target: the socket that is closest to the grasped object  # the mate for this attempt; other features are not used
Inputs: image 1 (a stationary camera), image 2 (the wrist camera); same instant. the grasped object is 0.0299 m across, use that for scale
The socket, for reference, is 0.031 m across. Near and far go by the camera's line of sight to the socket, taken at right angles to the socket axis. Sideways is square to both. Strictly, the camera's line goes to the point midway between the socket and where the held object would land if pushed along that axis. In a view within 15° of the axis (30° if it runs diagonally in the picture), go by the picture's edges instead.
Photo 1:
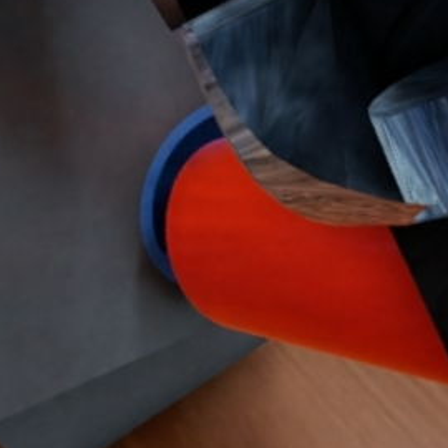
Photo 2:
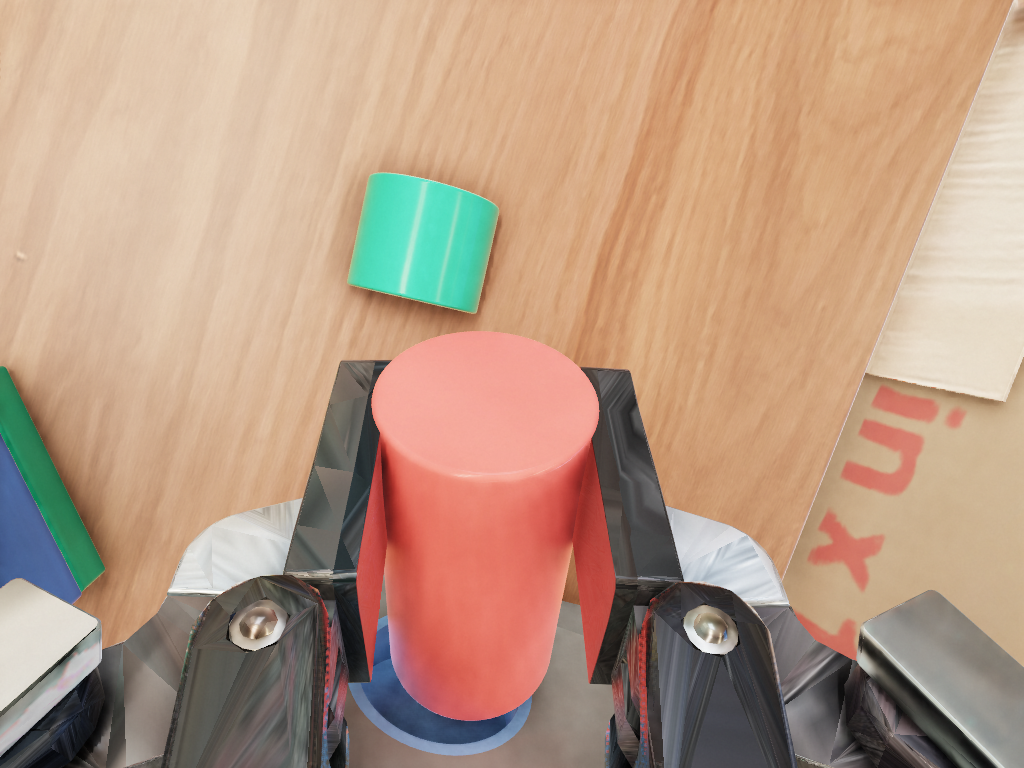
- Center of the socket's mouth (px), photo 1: (229, 196)
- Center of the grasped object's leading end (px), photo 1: (241, 230)
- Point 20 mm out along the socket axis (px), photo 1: (322, 243)
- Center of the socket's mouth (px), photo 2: (441, 673)
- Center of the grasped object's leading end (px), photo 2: (471, 641)
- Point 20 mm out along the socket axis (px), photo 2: (467, 587)
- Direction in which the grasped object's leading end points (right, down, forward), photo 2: [-0.07, 0.77, 0.63]
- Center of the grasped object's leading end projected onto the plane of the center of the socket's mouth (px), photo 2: (462, 671)
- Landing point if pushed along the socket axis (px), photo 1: (213, 214)
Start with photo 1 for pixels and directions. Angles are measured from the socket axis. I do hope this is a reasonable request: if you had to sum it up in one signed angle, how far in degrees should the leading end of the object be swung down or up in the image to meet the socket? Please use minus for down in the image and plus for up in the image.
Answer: +21°
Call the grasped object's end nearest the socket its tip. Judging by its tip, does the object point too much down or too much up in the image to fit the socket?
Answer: down
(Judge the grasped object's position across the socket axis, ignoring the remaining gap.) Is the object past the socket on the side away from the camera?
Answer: No
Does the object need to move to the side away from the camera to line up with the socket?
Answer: Yes
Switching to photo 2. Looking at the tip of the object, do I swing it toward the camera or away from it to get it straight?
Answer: Toward
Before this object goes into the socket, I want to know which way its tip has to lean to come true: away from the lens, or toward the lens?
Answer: Toward the lens
